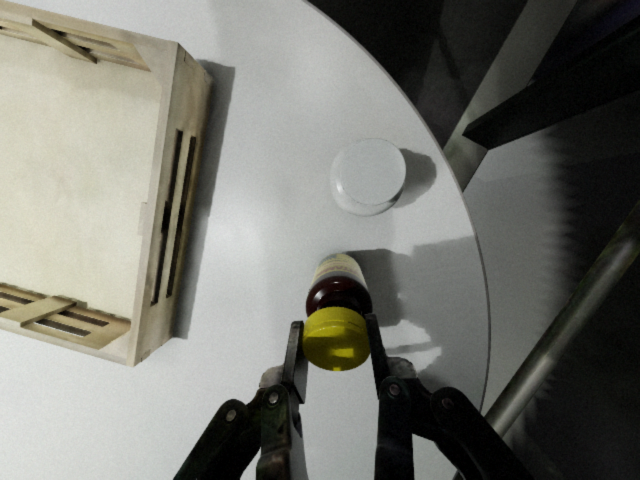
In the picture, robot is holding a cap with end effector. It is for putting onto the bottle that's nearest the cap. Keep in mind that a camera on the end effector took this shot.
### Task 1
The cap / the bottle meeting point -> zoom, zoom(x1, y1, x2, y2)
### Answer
zoom(280, 280, 390, 390)
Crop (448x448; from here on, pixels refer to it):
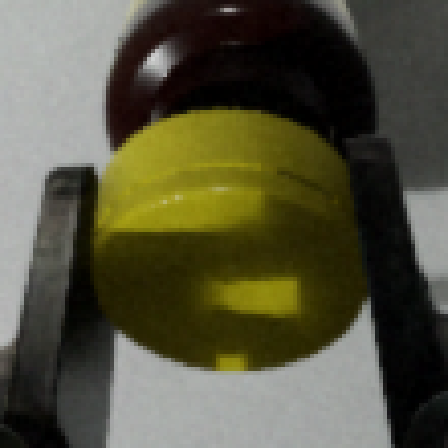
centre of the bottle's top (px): (240, 172)
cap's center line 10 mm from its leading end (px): (228, 261)
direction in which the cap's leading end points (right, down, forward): [0.06, -0.47, 0.88]
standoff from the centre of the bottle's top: 9.2 mm
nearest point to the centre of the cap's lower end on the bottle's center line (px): (241, 202)

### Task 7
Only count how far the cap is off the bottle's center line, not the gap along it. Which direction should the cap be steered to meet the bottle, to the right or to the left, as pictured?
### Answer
It should be steered to the right.

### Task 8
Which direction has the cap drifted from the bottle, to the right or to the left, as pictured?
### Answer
It has drifted to the left.

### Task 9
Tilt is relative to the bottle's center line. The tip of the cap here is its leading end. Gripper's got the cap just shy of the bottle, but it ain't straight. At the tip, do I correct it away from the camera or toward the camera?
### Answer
Away

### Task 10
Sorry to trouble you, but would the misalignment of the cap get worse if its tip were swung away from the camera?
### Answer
No

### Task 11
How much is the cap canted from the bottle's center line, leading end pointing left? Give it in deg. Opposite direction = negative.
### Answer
0
